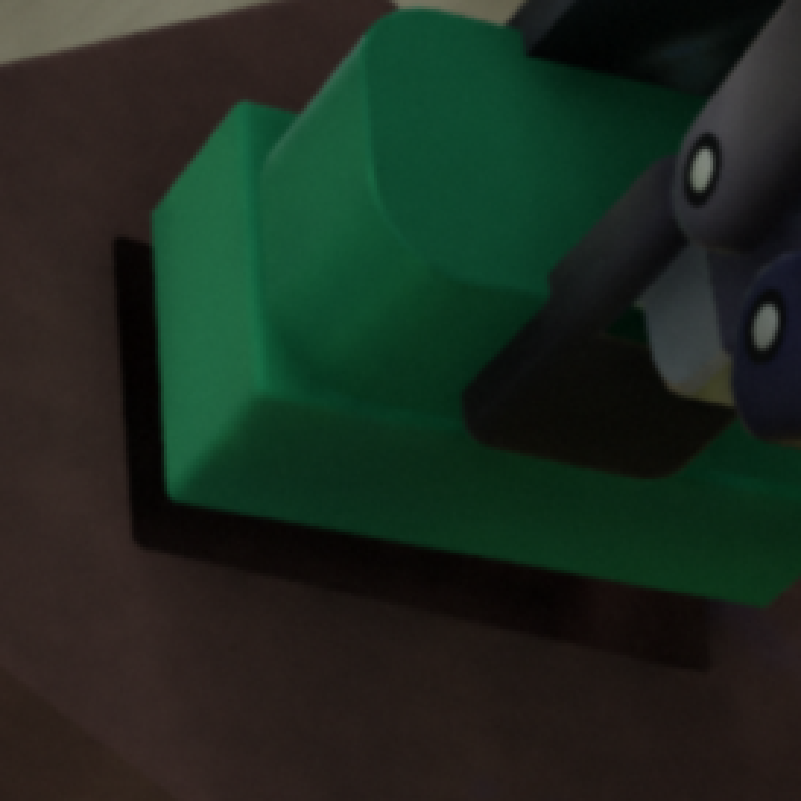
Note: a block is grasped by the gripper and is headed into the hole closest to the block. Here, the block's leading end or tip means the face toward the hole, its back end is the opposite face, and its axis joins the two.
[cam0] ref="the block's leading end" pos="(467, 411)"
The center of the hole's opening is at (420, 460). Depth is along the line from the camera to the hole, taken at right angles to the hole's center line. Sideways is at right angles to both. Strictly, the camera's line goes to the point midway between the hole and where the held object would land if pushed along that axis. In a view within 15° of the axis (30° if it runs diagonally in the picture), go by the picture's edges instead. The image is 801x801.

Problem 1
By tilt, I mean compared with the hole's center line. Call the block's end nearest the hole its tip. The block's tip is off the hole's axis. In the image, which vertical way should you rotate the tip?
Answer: Up
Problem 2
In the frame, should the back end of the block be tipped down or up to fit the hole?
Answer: down
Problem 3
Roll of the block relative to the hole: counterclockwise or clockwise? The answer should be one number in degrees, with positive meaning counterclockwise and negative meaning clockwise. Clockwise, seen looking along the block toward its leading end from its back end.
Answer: -1
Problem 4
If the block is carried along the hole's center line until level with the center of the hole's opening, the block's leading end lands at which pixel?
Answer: (414, 456)
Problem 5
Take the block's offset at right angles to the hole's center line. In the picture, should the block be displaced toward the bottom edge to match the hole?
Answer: Yes
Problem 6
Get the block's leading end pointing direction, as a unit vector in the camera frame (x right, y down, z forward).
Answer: [-0.50, 0.47, 0.73]
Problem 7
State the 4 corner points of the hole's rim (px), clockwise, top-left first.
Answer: (111, 233), (671, 386), (712, 675), (132, 545)
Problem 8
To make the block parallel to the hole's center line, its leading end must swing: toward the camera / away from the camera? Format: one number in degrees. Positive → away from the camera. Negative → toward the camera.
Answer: -5
